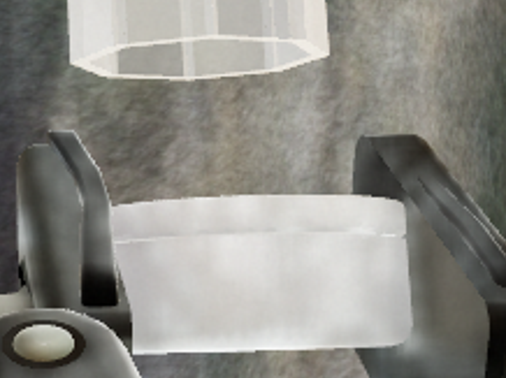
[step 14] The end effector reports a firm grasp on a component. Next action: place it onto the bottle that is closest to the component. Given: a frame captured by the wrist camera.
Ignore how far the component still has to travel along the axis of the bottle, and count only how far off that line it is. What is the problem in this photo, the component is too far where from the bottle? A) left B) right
B
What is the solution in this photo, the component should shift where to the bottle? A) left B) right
A
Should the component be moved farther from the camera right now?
No
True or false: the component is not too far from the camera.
False
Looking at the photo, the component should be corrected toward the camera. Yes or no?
Yes
